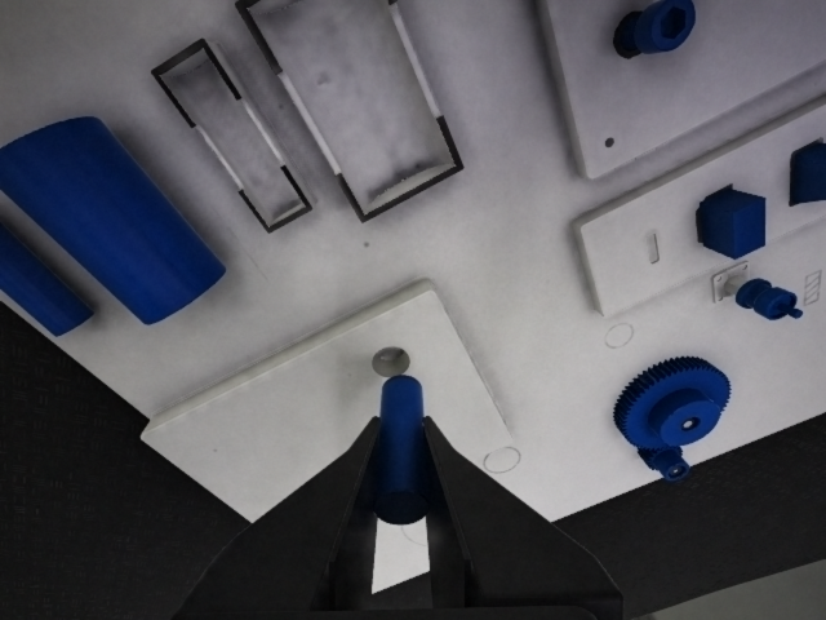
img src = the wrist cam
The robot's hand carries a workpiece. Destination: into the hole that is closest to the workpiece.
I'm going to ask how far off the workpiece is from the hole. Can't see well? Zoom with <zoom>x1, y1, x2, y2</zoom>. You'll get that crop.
<zoom>290, 280, 530, 520</zoom>
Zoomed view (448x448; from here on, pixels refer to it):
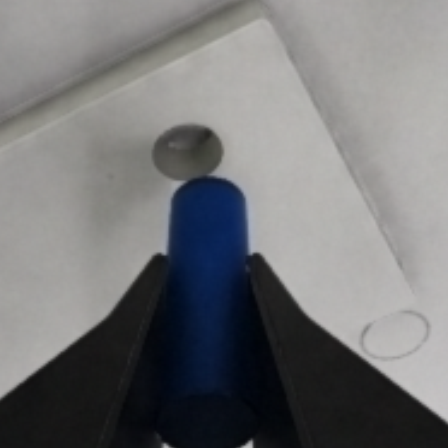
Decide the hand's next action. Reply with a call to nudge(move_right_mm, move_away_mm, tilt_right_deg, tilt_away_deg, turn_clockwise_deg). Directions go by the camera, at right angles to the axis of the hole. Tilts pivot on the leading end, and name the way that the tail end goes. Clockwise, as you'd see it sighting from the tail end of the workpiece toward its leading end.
nudge(-3.1, 2.0, 5, 1, 0)
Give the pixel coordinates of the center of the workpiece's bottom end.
[208, 205]
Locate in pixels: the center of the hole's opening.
[188, 153]
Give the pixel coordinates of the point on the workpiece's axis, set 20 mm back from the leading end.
[208, 276]
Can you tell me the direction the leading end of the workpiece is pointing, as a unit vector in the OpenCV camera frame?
[-0.03, -0.48, 0.88]
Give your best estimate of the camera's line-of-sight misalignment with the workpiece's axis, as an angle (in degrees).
41
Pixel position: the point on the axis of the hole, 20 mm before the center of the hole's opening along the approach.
[194, 210]
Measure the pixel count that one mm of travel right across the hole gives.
4.2
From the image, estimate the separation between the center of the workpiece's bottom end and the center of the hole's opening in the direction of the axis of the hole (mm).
21.4
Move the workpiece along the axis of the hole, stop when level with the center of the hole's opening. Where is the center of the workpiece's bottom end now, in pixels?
[200, 145]
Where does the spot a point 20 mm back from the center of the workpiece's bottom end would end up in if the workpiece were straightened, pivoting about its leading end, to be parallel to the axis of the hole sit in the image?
[218, 276]
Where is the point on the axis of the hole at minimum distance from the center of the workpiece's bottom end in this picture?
[194, 214]
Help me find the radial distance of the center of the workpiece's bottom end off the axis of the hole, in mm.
3.7
